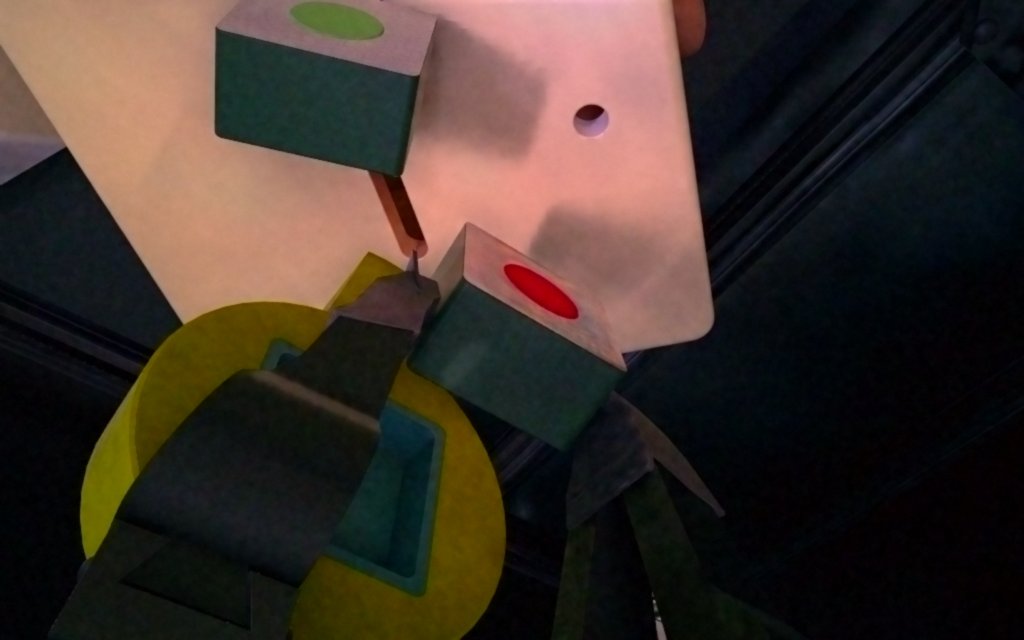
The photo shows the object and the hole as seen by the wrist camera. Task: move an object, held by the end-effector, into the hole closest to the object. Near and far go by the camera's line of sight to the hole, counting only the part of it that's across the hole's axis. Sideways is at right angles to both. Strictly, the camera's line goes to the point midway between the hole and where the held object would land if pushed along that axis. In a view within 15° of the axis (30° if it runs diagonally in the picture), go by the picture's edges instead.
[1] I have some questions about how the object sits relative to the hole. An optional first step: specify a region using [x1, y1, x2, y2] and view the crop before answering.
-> [40, 140, 540, 640]
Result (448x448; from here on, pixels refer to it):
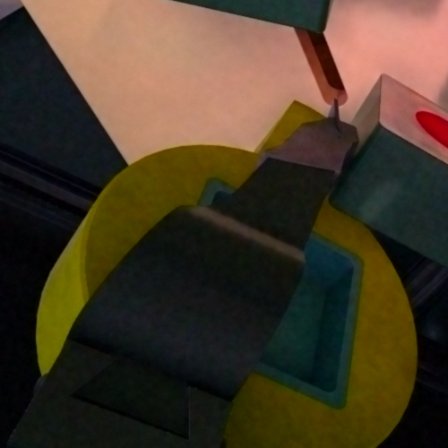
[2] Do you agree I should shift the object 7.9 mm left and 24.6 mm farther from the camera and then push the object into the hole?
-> No. That move goes the wrong way. Tilt the object's rear end 10° right and 11° closer to the camera, pivoting on its leading end. Turn it 5° counterclockwise, as seen from its rear end. Shift the object 7.9 mm left and 24.6 mm closer to the camera. Then push it straight in.
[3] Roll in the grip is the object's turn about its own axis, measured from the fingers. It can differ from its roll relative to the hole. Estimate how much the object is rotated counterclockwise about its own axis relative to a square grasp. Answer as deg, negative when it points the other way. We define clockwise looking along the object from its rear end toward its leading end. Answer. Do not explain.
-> -2
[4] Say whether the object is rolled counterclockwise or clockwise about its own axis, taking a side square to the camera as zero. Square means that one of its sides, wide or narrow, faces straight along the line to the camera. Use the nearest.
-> counterclockwise
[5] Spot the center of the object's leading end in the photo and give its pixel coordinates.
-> (400, 206)
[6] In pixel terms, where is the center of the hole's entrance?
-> (273, 286)
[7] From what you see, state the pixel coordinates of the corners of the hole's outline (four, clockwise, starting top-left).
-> (217, 187), (354, 262), (334, 395), (164, 317)
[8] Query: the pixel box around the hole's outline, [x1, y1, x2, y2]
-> [164, 187, 354, 395]
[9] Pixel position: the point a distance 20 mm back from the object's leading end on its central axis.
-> (446, 140)
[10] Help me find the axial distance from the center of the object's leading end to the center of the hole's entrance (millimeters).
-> 22.8 mm
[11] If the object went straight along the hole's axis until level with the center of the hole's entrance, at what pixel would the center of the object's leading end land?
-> (346, 258)
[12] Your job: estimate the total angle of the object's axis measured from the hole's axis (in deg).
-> 14°
